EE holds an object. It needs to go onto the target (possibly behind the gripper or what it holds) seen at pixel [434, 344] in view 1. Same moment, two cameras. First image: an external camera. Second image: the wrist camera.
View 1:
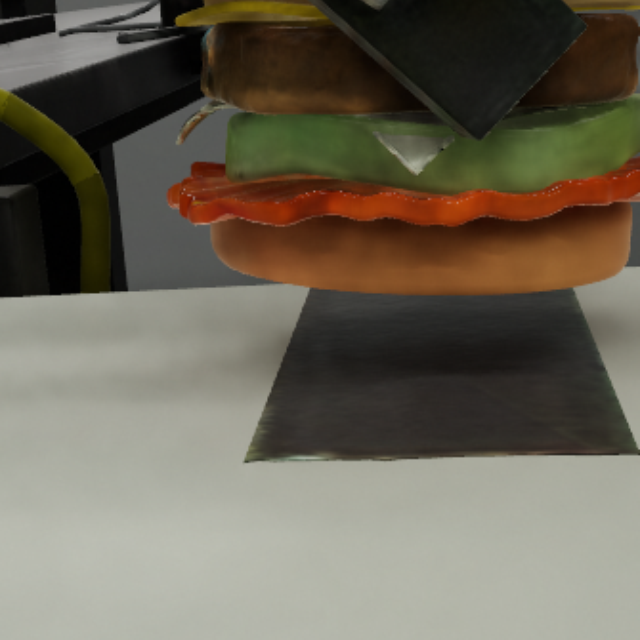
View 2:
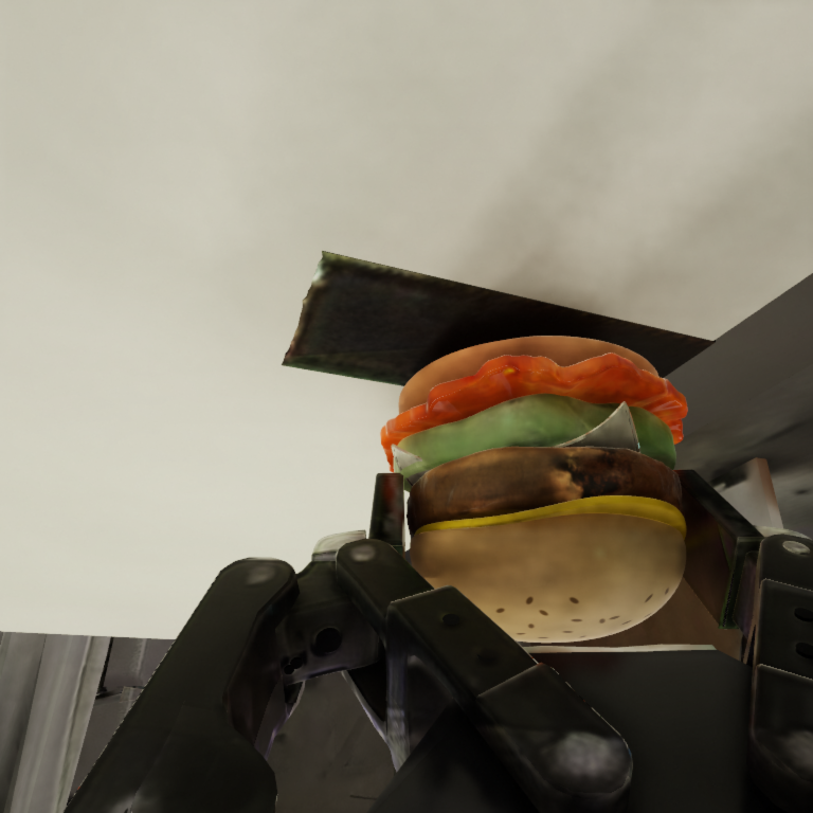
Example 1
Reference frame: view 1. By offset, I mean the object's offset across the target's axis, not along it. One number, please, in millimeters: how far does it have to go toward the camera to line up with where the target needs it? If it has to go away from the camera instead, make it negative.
+5 mm

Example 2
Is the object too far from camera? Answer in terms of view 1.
Yes

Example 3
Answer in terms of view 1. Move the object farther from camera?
No

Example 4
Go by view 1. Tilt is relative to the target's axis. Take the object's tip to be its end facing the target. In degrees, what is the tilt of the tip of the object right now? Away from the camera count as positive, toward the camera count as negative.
-2°

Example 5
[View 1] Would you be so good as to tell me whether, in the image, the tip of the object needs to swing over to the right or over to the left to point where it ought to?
It needs to swing 5° over to the right.

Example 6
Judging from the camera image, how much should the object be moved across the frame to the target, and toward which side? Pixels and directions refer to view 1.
3 mm toward the right

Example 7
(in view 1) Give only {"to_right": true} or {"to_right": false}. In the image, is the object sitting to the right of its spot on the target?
{"to_right": false}

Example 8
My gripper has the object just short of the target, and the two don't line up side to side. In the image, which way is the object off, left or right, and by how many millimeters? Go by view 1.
Left, 3 mm
